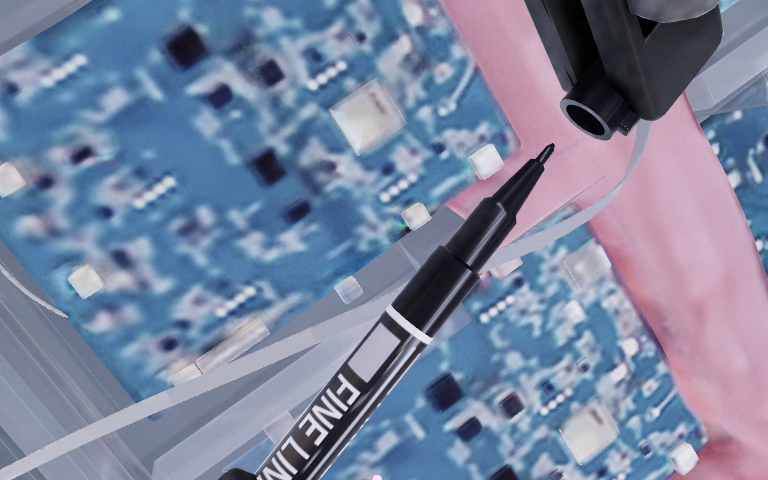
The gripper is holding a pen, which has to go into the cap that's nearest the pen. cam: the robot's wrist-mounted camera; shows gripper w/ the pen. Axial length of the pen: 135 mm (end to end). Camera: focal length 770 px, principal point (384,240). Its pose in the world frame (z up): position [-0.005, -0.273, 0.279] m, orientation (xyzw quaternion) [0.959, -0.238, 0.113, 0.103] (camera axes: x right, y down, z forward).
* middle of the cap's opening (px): (585,119)
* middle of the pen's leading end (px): (553,144)
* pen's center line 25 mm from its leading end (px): (464,254)
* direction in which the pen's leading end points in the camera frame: [0.62, -0.78, -0.04]
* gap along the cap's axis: 7.0 mm
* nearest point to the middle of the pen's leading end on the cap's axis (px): (561,149)
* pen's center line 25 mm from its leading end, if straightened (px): (464,252)
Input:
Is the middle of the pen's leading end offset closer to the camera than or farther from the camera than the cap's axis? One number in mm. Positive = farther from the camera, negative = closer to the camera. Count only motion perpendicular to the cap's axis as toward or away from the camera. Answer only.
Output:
0.2
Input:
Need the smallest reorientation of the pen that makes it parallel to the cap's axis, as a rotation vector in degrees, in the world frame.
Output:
[-3, 7, -4]
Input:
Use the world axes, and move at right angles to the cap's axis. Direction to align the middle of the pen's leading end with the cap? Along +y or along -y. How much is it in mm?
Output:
1.3 mm -y
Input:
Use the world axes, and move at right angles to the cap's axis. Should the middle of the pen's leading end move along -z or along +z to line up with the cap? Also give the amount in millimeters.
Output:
0.8 mm +z
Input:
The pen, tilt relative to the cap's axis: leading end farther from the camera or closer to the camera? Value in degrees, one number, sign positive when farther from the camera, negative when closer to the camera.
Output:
-8
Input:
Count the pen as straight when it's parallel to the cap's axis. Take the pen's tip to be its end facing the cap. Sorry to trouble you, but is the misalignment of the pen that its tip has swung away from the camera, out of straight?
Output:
No
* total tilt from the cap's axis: 8°
